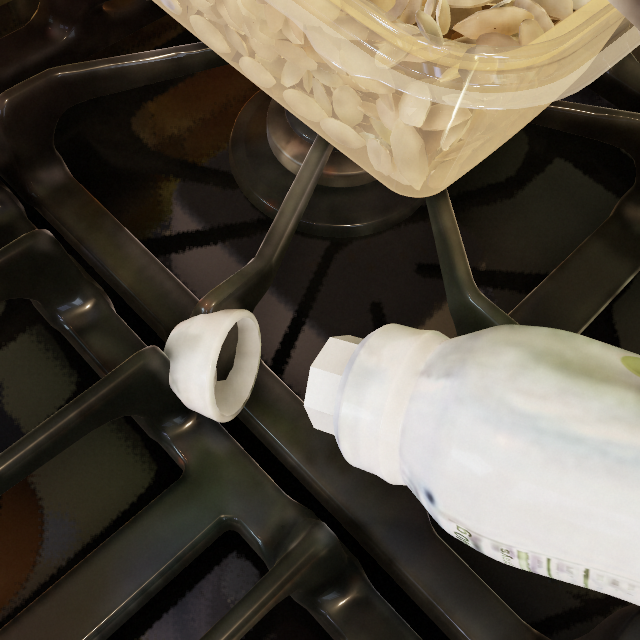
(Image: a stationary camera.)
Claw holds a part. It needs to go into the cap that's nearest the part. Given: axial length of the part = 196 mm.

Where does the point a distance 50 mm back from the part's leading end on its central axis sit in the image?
(516, 438)

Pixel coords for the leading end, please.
(331, 380)

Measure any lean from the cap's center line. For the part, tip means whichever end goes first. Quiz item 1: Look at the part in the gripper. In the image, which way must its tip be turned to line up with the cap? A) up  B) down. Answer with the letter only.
B

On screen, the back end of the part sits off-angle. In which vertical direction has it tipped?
Down

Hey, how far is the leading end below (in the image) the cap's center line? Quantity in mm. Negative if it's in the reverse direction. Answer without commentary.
-1.5

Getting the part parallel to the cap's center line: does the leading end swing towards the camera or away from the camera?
Towards

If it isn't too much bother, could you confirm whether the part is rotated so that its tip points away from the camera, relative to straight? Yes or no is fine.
Yes

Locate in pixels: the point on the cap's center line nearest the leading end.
(330, 386)

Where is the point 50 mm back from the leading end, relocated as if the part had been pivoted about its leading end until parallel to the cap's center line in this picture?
(525, 421)

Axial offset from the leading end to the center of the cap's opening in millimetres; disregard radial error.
27.2 mm

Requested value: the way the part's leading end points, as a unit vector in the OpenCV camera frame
[-0.84, -0.22, 0.50]

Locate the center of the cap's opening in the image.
(238, 366)

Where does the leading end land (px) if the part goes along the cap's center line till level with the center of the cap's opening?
(239, 361)
